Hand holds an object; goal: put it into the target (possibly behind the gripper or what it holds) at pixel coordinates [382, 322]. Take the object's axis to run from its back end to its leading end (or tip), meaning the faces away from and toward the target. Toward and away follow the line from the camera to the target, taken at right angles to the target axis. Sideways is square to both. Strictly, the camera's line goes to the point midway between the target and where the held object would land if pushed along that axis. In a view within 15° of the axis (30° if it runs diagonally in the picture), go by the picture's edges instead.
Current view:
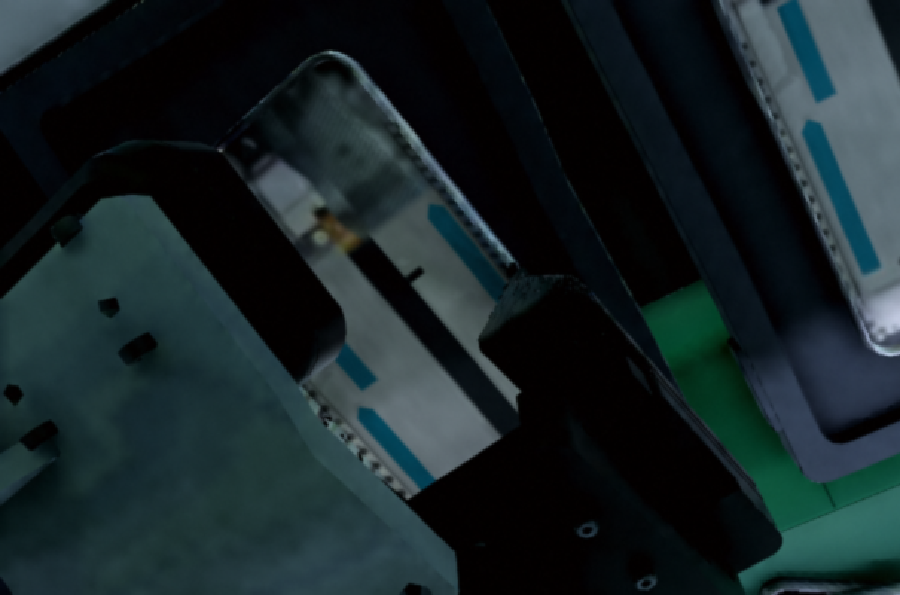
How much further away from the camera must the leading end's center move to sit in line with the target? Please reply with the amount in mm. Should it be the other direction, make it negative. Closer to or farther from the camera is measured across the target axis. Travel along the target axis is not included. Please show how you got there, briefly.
Leading end at (432, 358), target at (382, 322)
Gap along the axis ≈ 38.7 mm
Pushed straight in, it lands at (446, 318)
Its miss has a component of 32.4 px towards the camera
Scale that way ≈ 2.74 px/mm
Offset = 32.4 / 2.74 = 11.8 mm
=> 11.8
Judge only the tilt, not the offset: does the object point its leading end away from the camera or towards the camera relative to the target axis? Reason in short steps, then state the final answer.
Leading end at (432, 358)
10 mm back along its center line: (426, 372)
If it were straight, that would be at (427, 371)
The difference has a component of 2.0 px away from the camera
At about 3.32 px/mm, that's 2.0 / 3.32 = 0.6 mm
Its back end leans asin(0.6 / 10) = 3° that way, so its leading end points towards the camera
=> Towards
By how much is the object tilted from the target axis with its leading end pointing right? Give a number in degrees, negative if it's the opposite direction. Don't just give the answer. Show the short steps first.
Leading end at (432, 358)
10 mm back along its center line: (426, 372)
If it were straight, that would be at (427, 371)
The difference has a component of 0.1 px left
At about 3.57 px/mm, that's 0.1 / 3.57 = 0.0 mm
Its back end leans asin(0.0 / 10) = 0° that way
=> 0
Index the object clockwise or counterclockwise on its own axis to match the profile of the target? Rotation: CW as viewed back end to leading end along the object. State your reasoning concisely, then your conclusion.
Across its leading end, its midline runs from (237, 129) to (599, 555)
Matched to the target, that would run from (277, 99) to (560, 573)
So it's rolled about 10° counterclockwise
=> Clockwise
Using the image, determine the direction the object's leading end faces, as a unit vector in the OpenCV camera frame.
[0.10, -0.32, 0.94]
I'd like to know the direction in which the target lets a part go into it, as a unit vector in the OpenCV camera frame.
[0.07, -0.27, 0.96]
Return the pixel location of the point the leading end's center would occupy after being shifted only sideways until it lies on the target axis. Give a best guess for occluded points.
(356, 362)
